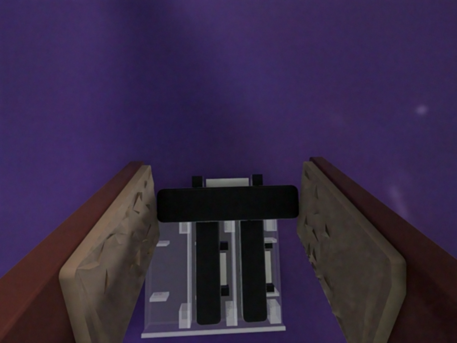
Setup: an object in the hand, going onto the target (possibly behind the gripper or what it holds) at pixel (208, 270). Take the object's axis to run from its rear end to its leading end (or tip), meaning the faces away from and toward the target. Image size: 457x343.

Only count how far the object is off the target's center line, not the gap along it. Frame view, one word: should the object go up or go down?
down

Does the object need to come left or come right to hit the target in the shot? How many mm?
Left, 6.0 mm

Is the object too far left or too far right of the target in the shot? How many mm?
Right, 6.0 mm
